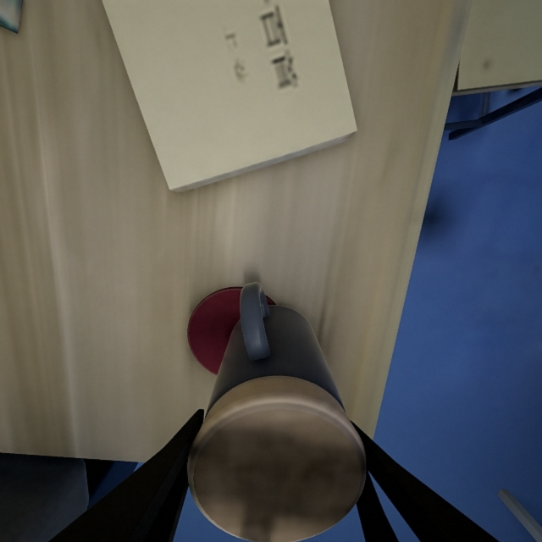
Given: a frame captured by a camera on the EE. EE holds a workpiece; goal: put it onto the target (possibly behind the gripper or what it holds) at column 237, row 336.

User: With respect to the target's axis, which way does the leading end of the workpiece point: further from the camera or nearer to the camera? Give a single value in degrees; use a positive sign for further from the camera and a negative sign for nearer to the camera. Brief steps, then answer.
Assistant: If it were straight, the workpiece would be seen about 31° from end-on
It's seen about 32° from end-on
Its tail end leans 32 - 31 = 1° further from the camera, so its leading end points nearer to the camera
Answer: -1
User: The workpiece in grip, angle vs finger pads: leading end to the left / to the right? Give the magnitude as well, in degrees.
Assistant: 1 deg right
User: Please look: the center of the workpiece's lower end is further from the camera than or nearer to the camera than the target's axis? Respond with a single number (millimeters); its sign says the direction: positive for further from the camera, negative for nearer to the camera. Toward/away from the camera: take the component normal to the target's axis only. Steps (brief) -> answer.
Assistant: Leading end at [272, 346], target at [237, 336]
Gap along the axis ≈ 1.8 mm
Pushed straight on, it lands at [272, 344]
Its miss has a component of 4.9 px further from the camera
Scale that way ≈ 0.98 px/mm
Offset = 4.9 / 0.98 = 5.0 mm
Answer: 5.0
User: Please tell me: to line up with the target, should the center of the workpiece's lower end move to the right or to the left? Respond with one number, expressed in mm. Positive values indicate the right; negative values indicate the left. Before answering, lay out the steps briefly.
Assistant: Leading end at [272, 346], target at [237, 336]
Gap along the axis ≈ 1.8 mm
Pushed straight on, it lands at [272, 344]
Its miss has a component of 35.4 px to the right
Scale that way ≈ 1.08 px/mm
Offset = 35.4 / 1.08 = 32.8 mm
Answer: -32.8
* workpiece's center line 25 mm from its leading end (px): [273, 363]
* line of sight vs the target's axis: 30 deg
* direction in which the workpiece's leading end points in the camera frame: [-0.02, -0.21, 0.98]
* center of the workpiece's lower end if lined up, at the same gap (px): [237, 337]
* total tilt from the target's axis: 0 deg
